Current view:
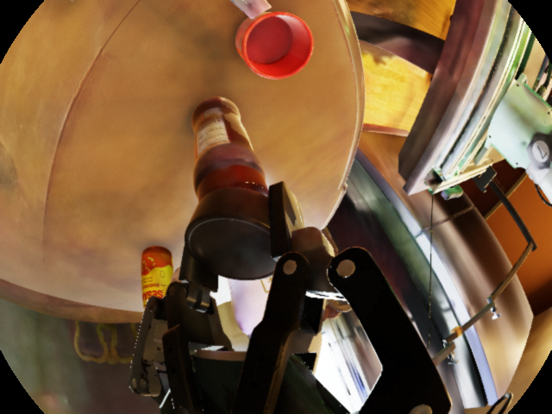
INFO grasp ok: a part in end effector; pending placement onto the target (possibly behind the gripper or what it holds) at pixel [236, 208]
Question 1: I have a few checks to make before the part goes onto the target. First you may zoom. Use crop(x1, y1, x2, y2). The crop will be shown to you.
crop(150, 130, 290, 270)
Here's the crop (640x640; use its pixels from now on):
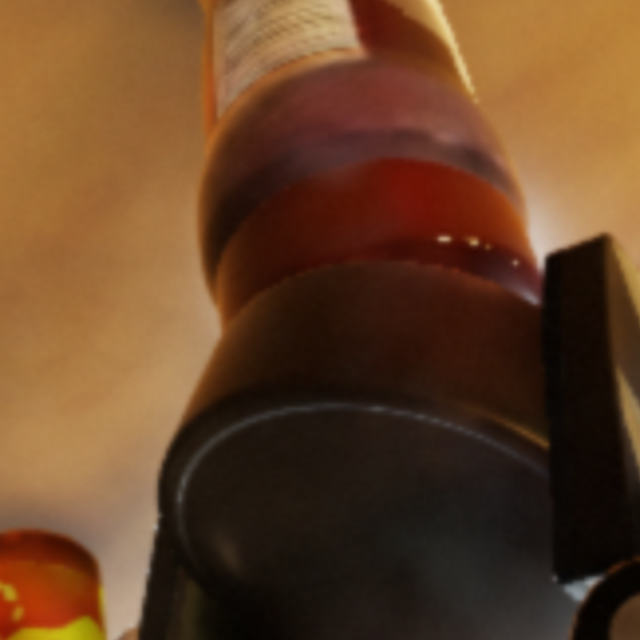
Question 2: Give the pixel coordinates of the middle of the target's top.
[397, 357]
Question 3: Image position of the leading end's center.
[418, 436]
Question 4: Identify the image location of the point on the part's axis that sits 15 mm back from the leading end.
[394, 538]
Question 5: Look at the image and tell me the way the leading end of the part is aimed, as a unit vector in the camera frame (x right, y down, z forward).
[0.05, -0.64, 0.77]
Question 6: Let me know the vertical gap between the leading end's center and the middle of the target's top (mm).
12.0 mm
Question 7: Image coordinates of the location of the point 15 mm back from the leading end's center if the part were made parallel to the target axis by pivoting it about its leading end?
[450, 551]
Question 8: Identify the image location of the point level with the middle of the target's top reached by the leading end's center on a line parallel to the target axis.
[396, 355]
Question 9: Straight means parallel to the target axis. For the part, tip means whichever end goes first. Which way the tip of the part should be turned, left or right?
It should be turned to the left.
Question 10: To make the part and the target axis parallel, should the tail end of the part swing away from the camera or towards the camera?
away
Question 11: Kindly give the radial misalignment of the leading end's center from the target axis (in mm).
0.5 mm
